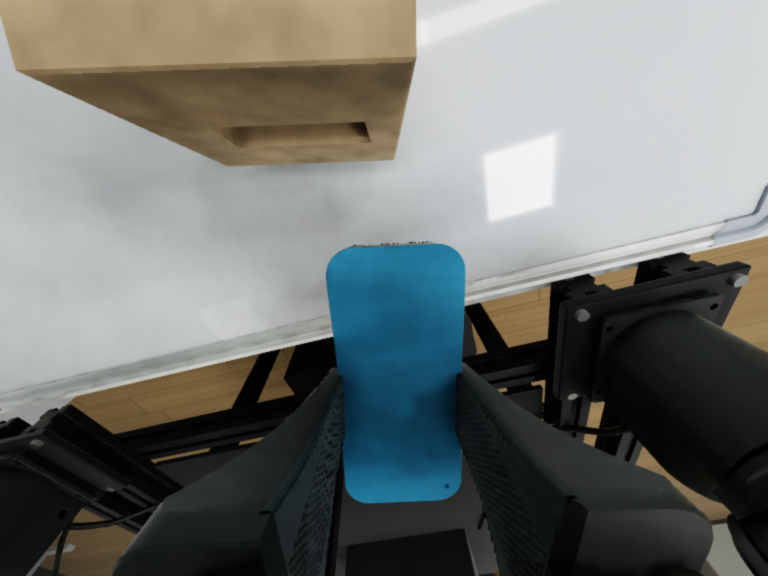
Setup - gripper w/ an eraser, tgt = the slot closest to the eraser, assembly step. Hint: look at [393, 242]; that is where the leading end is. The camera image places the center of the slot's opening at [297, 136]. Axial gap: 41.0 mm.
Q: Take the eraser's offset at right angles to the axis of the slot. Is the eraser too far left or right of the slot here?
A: right
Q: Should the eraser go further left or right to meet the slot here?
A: left
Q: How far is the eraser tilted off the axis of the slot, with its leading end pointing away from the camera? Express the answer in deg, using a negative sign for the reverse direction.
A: -1
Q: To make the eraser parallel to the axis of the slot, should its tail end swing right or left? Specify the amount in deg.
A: 0°
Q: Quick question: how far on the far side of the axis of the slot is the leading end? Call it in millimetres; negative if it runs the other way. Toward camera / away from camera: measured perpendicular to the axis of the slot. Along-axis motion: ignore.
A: -15
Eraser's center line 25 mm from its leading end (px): [395, 307]
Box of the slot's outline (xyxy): [214, 122, 371, 147]
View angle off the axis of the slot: 71°
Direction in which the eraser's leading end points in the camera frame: [-0.04, -0.98, -0.21]
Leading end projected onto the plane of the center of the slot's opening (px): [389, 120]
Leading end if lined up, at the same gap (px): [308, 245]
